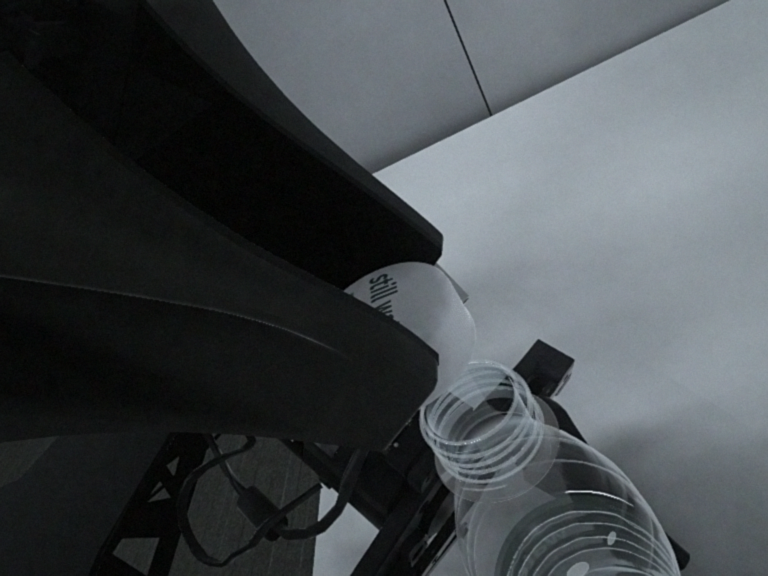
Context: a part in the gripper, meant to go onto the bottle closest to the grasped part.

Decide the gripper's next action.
Move the part 7 mm right and 5 mm away from the camera. Then guide it straight on.
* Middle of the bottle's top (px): [467, 398]
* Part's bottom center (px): [403, 355]
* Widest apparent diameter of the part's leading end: 156 px
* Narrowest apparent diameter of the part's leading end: 98 px
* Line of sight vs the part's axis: 52°
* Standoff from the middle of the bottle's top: 25 mm
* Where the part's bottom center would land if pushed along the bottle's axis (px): [452, 427]
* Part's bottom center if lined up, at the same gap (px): [422, 325]
